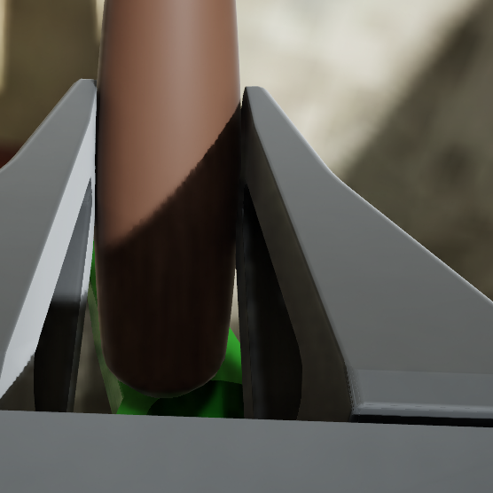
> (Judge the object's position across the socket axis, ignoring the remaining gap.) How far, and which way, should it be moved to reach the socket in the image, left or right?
6.7 mm right
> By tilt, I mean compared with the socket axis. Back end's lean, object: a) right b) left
a
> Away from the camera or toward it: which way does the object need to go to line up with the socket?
toward
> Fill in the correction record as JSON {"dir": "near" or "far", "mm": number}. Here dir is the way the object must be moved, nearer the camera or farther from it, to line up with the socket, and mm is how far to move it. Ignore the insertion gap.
{"dir": "near", "mm": 4.6}
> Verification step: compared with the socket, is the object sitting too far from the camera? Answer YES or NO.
YES
